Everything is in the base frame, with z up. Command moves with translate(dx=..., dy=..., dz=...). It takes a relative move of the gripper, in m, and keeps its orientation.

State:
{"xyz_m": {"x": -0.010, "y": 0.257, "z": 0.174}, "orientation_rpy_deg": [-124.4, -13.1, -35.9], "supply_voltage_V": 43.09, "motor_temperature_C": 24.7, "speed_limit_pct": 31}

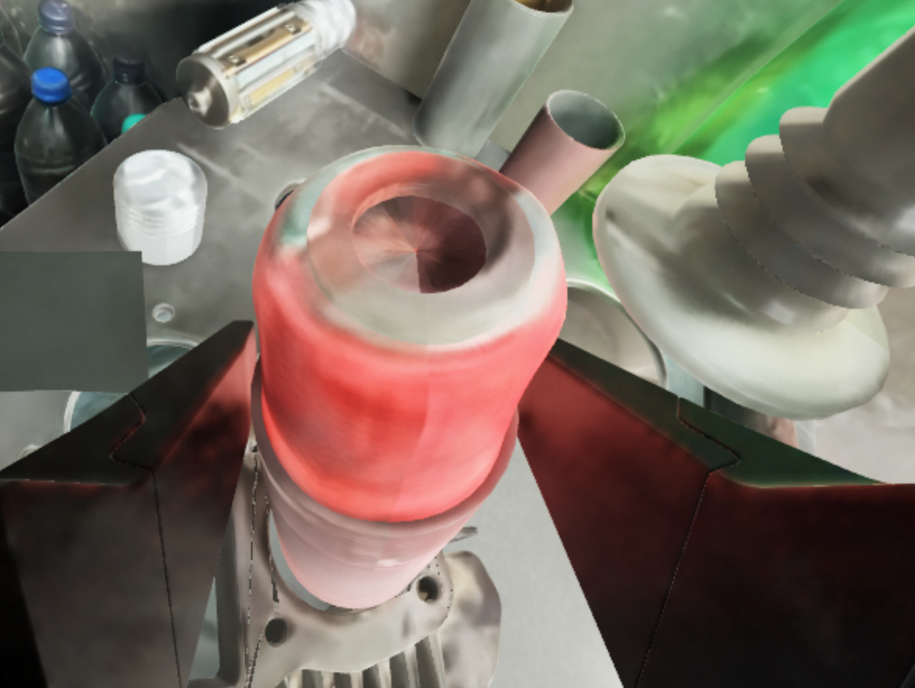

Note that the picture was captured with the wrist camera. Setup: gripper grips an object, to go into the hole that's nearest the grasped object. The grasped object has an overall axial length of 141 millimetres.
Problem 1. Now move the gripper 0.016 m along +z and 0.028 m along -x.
translate(dx=-0.028, dy=0.000, dz=0.016)
